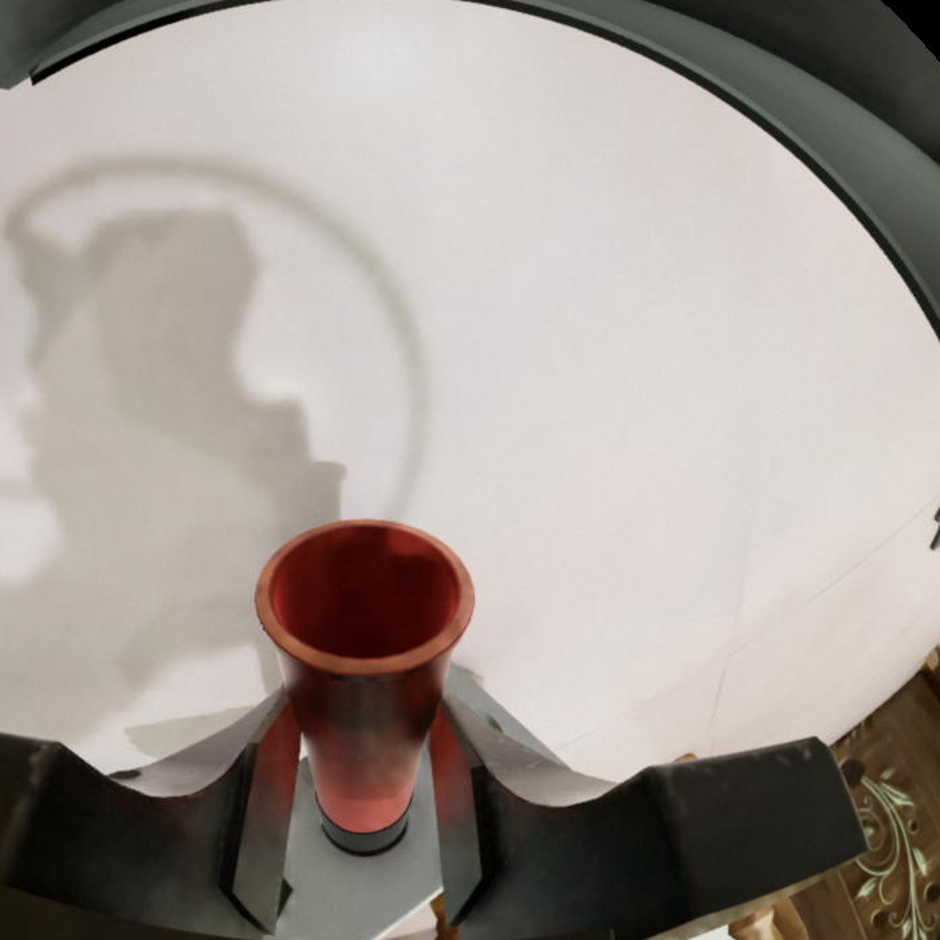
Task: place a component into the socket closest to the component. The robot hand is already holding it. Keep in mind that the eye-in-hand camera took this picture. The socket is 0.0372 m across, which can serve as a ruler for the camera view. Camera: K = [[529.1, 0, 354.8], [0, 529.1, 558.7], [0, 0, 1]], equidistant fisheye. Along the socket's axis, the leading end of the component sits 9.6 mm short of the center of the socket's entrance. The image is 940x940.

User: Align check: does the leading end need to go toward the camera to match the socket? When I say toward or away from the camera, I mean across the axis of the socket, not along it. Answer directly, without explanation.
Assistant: No

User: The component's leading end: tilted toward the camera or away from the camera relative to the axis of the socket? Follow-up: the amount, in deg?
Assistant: Toward, 1 degree

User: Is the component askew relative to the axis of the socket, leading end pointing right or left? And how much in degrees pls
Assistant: Right, 1 degree

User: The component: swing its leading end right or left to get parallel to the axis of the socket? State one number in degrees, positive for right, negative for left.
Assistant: -1

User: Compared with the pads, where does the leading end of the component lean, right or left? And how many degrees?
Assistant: 0 degrees

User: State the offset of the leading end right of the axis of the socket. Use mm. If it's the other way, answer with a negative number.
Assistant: 0

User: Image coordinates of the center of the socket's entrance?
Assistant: (364, 815)

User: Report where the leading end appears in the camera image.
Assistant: (363, 811)

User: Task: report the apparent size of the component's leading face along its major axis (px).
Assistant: 86 px

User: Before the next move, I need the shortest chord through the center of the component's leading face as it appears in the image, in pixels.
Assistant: 77 px

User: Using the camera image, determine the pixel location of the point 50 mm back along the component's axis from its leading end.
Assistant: (364, 756)

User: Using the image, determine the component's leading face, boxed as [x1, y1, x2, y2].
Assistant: [321, 774, 406, 851]

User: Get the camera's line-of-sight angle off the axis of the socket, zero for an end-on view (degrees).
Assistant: 20 degrees

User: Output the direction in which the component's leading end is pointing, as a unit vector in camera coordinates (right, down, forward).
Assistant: [0.01, 0.75, 0.66]

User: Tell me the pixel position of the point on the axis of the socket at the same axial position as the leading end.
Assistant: (365, 807)

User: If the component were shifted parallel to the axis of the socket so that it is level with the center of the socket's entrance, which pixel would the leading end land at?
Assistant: (363, 819)

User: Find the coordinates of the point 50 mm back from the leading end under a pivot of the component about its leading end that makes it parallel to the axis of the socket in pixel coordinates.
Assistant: (366, 759)

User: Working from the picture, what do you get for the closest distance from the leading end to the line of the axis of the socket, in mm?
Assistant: 2 mm
